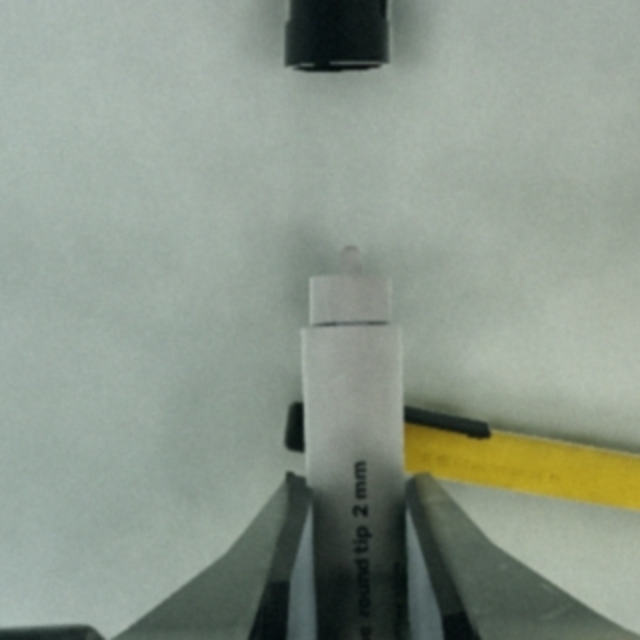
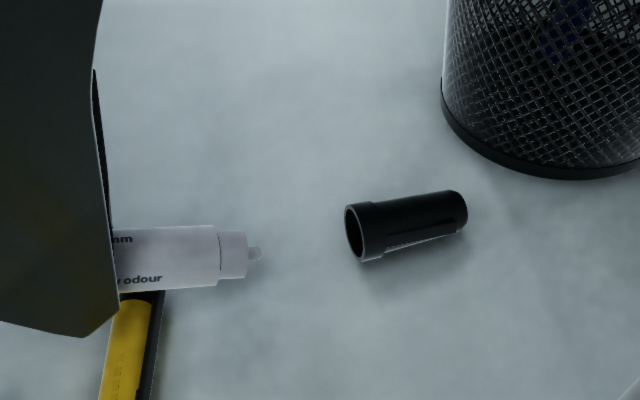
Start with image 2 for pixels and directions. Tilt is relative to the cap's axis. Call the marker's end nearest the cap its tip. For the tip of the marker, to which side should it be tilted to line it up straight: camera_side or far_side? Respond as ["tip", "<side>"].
["tip", "camera_side"]
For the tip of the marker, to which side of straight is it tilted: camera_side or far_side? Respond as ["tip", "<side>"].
["tip", "far_side"]
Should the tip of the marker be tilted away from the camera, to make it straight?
No
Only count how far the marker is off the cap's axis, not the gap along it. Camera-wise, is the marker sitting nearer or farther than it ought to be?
nearer
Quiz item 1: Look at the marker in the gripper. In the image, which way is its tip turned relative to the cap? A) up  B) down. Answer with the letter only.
B
